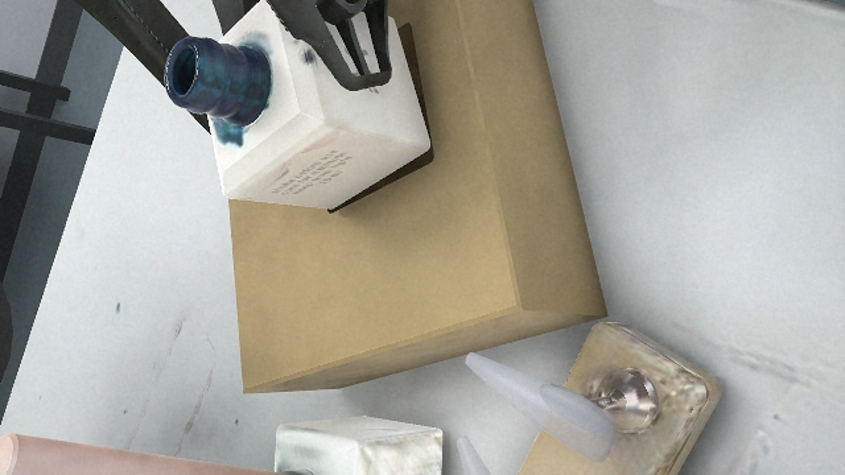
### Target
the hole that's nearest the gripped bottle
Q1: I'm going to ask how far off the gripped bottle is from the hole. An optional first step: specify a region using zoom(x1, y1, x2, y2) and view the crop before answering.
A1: zoom(50, 0, 470, 420)
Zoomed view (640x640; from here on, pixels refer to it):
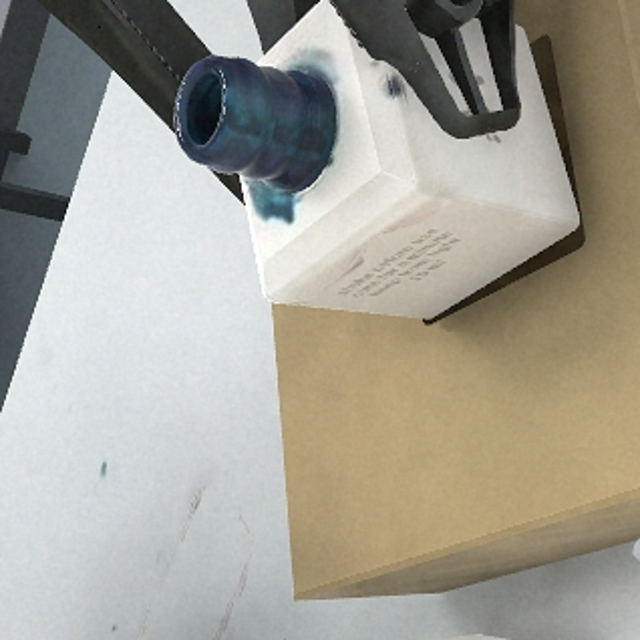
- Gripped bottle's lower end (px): (477, 178)
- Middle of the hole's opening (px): (484, 184)
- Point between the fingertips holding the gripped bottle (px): (394, 185)
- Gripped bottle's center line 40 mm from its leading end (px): (210, 110)
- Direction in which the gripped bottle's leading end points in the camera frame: [0.64, 0.05, 0.77]
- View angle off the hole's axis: 49.4°
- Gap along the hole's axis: 1.6 mm
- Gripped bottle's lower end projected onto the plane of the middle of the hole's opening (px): (486, 181)
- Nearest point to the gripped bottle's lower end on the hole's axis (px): (475, 181)
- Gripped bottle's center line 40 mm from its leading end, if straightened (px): (204, 86)
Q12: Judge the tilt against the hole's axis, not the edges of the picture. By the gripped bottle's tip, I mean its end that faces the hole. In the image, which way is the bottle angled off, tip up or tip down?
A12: Tip up
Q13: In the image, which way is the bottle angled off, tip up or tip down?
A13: Tip up
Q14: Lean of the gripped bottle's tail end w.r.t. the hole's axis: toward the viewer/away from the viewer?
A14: Toward
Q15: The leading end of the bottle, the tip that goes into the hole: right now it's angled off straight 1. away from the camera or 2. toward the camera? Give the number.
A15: 1
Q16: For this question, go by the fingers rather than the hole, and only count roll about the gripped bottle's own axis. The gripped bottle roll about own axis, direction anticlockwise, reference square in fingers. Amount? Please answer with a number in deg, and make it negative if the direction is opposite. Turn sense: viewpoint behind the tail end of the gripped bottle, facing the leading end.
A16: 5.7
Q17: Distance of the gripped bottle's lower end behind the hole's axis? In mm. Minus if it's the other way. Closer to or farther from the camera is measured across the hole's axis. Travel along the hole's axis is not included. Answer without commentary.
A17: -0.2
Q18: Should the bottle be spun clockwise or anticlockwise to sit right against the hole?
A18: clockwise
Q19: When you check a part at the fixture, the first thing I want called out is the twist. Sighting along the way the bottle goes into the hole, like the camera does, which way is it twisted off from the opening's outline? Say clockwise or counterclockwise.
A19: counterclockwise
